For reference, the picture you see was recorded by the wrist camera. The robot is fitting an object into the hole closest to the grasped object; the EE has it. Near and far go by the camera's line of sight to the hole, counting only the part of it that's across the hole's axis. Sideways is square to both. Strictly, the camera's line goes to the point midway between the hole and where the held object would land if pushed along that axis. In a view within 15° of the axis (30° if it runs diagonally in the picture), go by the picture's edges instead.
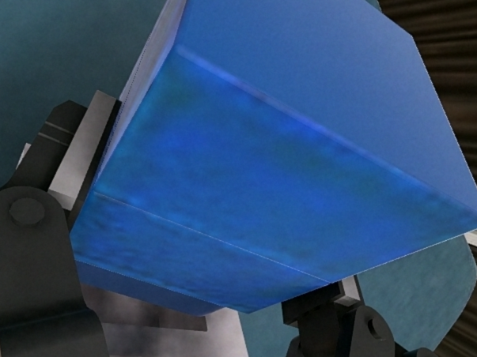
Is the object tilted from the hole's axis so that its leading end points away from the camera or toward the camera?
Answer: away

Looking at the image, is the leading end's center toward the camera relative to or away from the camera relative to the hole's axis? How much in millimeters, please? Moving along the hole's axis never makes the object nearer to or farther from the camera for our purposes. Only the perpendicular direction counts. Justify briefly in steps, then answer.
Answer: Leading end at (155, 226), hole at (133, 253)
Gap along the axis ≈ 18.9 mm
Pushed straight in, it lands at (134, 251)
Its miss has a component of 1.9 px away from the camera
Scale that way ≈ 1.8 px/mm
Offset = 1.9 / 1.8 = 1.1 mm
Answer: 1.1 mm away

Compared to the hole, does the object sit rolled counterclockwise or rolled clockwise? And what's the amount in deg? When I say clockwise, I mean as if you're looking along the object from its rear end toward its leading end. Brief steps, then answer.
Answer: Across its leading end, its midline runs from (80, 198) to (220, 251)
Matched to the hole, that would run from (76, 212) to (220, 238)
So it's rolled about 11° clockwise
Answer: 11° clockwise

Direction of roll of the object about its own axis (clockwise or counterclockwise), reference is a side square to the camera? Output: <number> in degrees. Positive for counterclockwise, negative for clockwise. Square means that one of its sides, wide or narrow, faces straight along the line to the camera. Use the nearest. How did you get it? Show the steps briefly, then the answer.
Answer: Across its leading end, its midline runs from (80, 198) to (220, 251)
Square to the camera, that would run from (100, 173) to (210, 280)
So it's rolled about 28° counterclockwise
Answer: 28
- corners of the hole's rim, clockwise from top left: (62, 179), (187, 215), (207, 331), (44, 317)
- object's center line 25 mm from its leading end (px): (183, 198)
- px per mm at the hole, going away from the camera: 1.8
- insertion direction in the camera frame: [-0.56, 0.62, 0.56]
